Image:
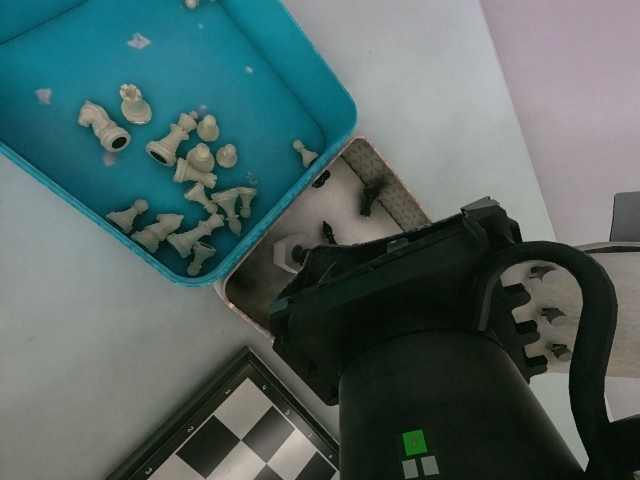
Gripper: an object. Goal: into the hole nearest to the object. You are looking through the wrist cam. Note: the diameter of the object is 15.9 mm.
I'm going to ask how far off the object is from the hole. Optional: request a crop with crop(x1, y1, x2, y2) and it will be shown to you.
crop(250, 200, 350, 300)
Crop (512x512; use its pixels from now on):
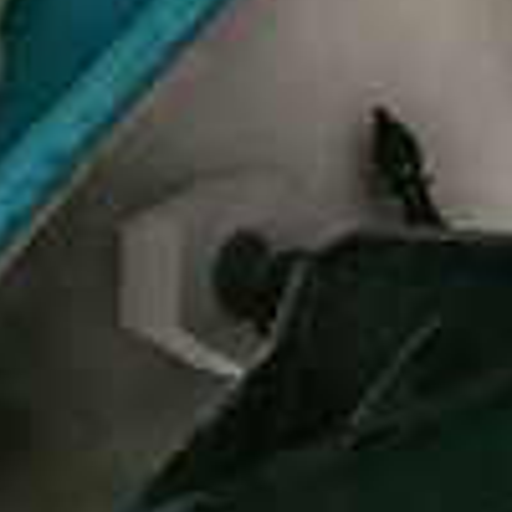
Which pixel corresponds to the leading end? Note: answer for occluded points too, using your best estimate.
(291, 299)
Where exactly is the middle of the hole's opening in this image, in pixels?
(263, 277)
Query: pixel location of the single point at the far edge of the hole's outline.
(313, 280)
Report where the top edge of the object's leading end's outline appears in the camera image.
(294, 248)
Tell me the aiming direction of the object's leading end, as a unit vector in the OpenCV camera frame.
[-0.50, 0.04, 0.86]
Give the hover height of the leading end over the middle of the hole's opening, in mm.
0.7 mm
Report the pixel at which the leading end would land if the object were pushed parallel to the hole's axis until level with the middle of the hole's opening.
(289, 299)
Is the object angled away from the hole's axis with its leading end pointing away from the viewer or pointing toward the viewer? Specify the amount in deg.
Hard to tell from this view: probably between 16° toward and 15° away. A closer look or another angle would help.
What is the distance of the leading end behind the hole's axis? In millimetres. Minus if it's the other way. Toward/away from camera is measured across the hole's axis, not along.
4.6
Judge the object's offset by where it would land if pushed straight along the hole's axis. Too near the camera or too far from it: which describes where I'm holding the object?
Too far from it.
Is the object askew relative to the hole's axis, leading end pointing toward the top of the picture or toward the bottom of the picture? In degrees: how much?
Can't tell exactly from this view: probably between 9° up and 22° down. A closer look or another angle would help.
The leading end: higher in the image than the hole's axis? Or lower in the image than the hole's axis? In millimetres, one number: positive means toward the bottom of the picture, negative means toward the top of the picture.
3.2
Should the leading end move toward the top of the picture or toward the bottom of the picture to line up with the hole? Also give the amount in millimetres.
Up, 3.2 mm
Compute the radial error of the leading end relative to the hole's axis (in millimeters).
5.6 mm
